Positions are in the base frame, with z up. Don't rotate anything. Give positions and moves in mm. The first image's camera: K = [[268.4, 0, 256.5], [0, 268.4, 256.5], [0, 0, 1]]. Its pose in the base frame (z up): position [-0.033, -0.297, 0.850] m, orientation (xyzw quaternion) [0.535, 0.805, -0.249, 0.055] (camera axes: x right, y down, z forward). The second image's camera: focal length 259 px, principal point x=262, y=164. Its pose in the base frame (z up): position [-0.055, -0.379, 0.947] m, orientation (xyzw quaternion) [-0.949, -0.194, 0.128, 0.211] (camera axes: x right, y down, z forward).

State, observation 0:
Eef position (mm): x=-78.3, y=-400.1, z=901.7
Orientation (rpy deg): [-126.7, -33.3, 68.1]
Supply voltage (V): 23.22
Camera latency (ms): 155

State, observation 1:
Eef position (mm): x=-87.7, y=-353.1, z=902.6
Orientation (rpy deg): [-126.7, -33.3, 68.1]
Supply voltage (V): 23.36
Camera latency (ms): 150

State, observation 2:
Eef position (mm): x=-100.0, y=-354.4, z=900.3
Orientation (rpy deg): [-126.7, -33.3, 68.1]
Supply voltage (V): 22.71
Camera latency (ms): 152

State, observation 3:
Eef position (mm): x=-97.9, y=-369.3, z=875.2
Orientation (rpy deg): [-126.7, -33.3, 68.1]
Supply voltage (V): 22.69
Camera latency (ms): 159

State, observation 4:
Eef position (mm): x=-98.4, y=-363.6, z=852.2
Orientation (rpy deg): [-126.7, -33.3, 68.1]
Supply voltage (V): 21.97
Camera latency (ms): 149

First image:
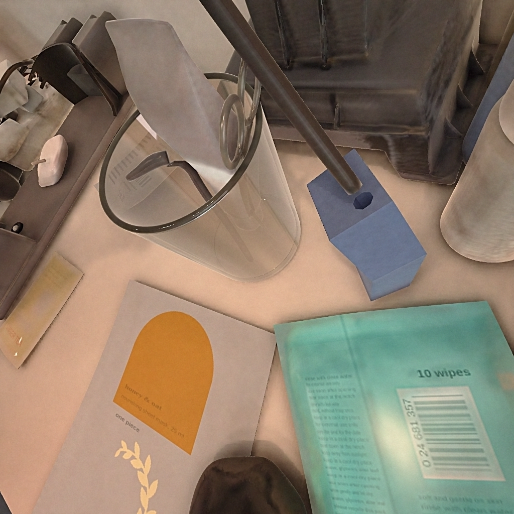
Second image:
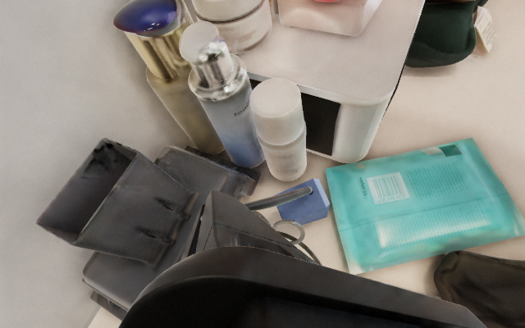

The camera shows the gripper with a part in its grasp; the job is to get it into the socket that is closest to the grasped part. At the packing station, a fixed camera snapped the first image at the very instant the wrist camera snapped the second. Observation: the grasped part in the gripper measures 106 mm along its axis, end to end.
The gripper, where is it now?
x=-98.4, y=-363.6, z=852.2
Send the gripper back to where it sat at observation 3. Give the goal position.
x=-97.9, y=-369.3, z=875.2
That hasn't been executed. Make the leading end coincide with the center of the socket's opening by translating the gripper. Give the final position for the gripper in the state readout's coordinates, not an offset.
x=-99.4, y=-361.5, z=844.1
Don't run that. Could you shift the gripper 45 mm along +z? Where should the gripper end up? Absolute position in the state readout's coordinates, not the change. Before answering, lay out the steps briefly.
Now at x=-98.4, y=-363.6, z=852.2
Move by x=0.0, y=0.0, z=45.0
x: -98.4 + 0.0 = -98.4
y: -363.6 + 0.0 = -363.6
z: 852.2 + 45.0 = 897.2
Answer: x=-98.4, y=-363.6, z=897.2
